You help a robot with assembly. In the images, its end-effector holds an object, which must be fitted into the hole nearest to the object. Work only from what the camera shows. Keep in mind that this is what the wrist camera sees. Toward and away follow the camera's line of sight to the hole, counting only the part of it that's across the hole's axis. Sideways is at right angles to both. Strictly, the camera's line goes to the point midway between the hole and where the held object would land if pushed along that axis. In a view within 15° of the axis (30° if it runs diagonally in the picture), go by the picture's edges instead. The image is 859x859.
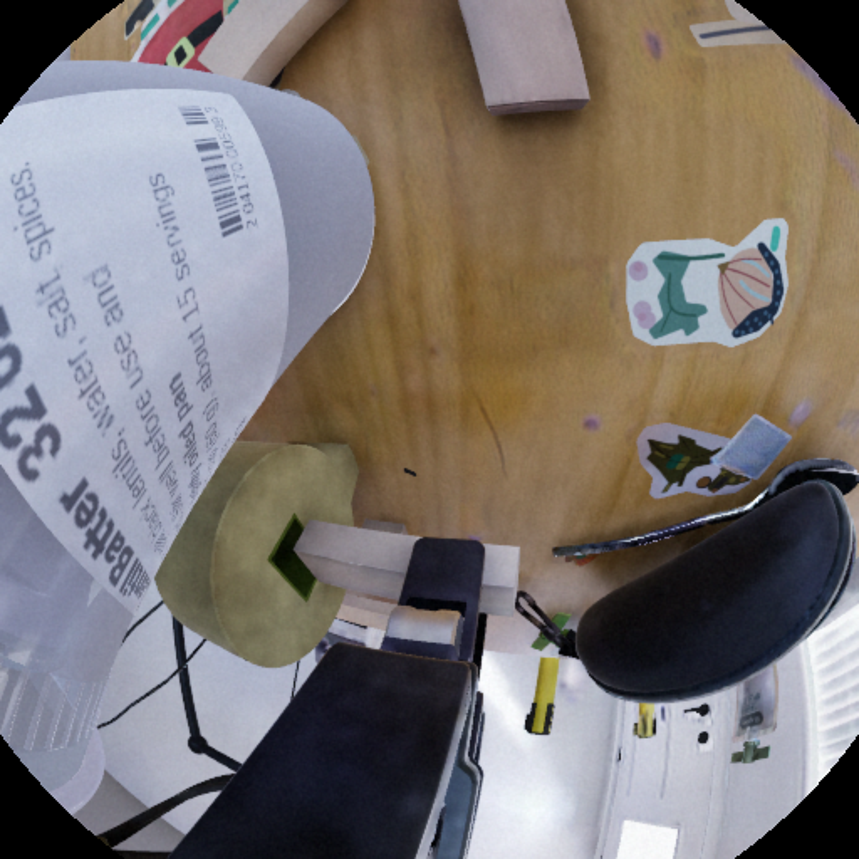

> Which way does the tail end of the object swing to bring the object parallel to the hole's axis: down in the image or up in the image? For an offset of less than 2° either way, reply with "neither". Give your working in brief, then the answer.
Leading end at (314, 551)
50 mm back along its center line: (438, 575)
If it were straight, that would be at (439, 573)
The difference has a component of 1.5 px down in the image
At about 2.91 px/mm, that's 1.5 / 2.91 = 0.5 mm
Its tail end leans asin(0.5 / 50) = 1° that way, so its leading end points up in the image
Final answer: neither
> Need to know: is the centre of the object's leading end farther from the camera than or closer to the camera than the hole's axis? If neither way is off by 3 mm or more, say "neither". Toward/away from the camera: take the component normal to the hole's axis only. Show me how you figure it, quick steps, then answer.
Leading end at (314, 551), hole at (300, 560)
Gap along the axis ≈ 3.0 mm
Pushed straight in, it lands at (308, 550)
Its miss has a component of 5.8 px farther from the camera
Scale that way ≈ 1.47 px/mm
Offset = 5.8 / 1.47 = 3.9 mm
Final answer: Farther
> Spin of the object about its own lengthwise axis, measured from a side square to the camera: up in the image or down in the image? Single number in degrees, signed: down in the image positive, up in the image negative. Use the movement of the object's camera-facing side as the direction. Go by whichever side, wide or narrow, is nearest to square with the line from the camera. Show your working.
Across its leading end, its midline runs from (306, 566) to (321, 537)
Square to the camera, that would run from (310, 569) to (317, 534)
So it's rolled about 27° up in the image
Final answer: -27
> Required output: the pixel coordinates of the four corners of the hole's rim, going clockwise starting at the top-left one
(294, 518), (324, 560), (305, 598), (271, 560)
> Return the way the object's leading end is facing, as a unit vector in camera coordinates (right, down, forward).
[-0.95, -0.03, 0.30]
